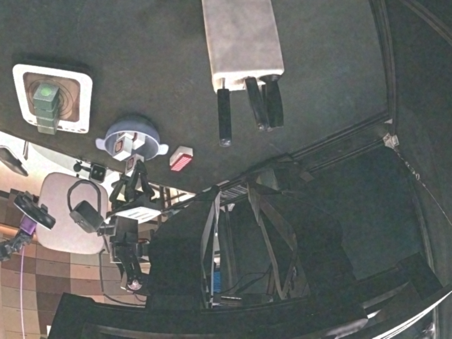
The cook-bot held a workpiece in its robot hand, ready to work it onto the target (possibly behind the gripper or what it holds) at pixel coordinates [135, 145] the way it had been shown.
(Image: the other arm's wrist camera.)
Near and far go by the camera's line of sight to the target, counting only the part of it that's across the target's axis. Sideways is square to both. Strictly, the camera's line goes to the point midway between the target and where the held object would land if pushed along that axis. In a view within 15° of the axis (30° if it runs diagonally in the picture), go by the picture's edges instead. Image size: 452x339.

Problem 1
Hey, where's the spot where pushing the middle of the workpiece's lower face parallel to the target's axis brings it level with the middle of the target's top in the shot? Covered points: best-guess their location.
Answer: (136, 147)

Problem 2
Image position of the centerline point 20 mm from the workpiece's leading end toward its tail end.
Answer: (134, 166)

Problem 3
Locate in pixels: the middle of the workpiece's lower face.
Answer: (135, 157)

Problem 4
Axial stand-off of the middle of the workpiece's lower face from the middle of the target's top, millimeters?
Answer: Hard to tell from this far: roughly 5 to 54 mm. A closer look would settle it.

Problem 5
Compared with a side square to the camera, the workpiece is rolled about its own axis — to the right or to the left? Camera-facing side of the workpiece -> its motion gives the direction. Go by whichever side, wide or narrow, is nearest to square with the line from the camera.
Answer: Right

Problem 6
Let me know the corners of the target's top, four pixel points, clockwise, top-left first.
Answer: (127, 146), (136, 139), (144, 143), (134, 150)

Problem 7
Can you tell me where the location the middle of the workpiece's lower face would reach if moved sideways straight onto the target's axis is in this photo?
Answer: (134, 155)

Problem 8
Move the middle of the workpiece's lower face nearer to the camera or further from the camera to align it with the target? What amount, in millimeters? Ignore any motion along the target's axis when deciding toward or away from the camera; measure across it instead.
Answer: Hard to tell from this view: probably between 18.0 mm nearer and 2.0 mm nearer. A closer look or another angle would help.

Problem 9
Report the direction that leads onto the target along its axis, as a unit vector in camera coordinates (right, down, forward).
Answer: [-0.12, -0.89, 0.43]

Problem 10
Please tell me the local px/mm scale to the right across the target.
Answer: 0.5

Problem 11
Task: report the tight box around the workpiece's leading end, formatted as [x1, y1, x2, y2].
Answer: [126, 152, 144, 162]
